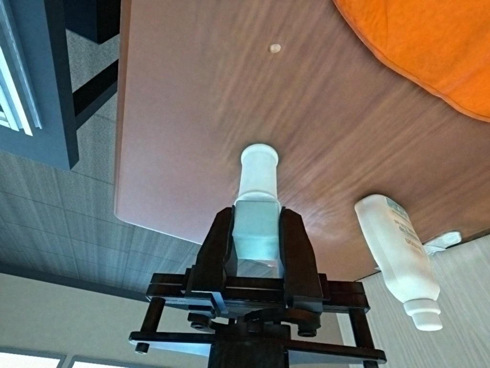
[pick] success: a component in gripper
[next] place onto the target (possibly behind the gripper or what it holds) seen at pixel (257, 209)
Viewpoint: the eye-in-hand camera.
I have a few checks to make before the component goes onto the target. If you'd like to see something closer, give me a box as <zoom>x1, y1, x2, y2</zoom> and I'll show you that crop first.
<zoom>180, 160, 300, 280</zoom>
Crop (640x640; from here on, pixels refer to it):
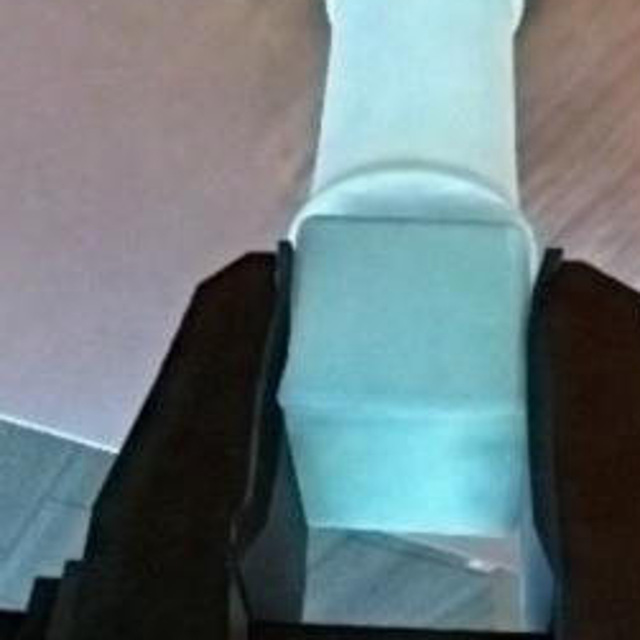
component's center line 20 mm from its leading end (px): (404, 437)
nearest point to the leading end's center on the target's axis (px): (409, 290)
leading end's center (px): (411, 280)
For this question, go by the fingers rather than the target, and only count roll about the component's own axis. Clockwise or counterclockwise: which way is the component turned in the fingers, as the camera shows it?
clockwise
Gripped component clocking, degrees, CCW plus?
-3°
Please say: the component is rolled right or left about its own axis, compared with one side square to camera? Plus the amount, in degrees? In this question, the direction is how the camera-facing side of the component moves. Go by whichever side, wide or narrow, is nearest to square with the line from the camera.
left, 1 deg
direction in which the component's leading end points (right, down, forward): [0.07, -0.72, 0.69]
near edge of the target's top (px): (415, 179)
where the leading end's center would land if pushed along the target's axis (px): (413, 252)
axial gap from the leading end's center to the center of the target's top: 4 mm
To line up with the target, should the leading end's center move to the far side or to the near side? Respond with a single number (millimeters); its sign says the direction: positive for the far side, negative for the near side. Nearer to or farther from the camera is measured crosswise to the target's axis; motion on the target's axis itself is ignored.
2
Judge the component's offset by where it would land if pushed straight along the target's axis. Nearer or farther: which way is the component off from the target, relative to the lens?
Nearer
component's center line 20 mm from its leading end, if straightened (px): (404, 439)
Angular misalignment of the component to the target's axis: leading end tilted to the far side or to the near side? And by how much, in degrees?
far side, 1 deg
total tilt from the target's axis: 1 deg
